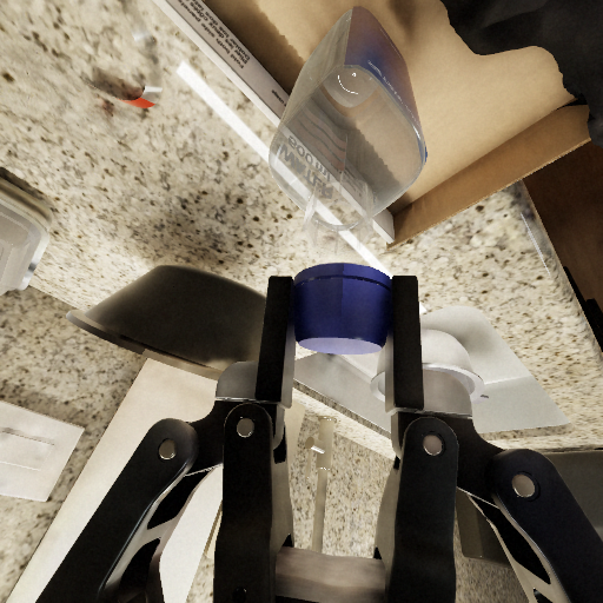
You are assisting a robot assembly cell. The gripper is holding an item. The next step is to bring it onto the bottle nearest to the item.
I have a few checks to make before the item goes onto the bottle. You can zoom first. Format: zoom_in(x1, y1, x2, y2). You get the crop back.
zoom_in(200, 160, 440, 400)
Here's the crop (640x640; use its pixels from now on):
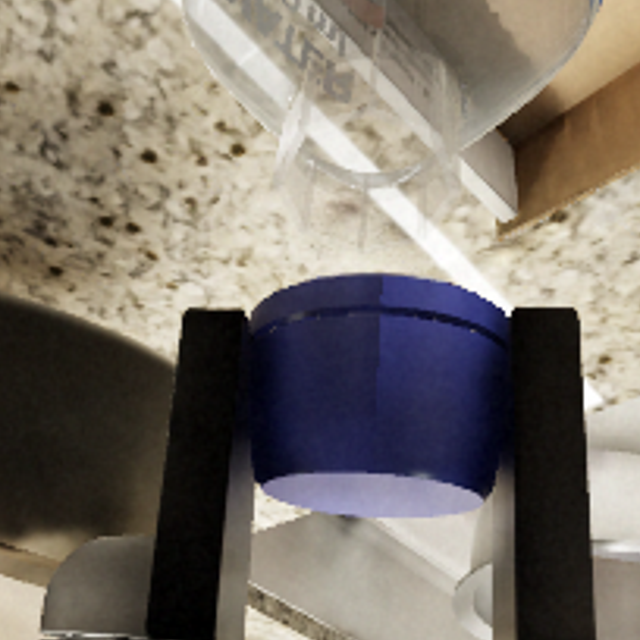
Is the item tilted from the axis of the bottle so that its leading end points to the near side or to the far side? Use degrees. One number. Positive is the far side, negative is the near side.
-19
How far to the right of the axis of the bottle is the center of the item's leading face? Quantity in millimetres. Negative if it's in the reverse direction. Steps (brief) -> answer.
Leading end at [377, 324], bottle at [364, 187]
Gap along the axis ≈ 24.1 mm
Pushed straight on, it lands at [387, 195]
Its miss has a component of 22.7 px right
Scale that way ≈ 7.22 px/mm
Offset = 22.7 / 7.22 = 3.1 mm
Final answer: 3.1
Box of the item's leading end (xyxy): [249, 265, 511, 368]
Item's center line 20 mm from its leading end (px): [369, 484]
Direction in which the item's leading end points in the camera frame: [0.09, -0.94, 0.32]
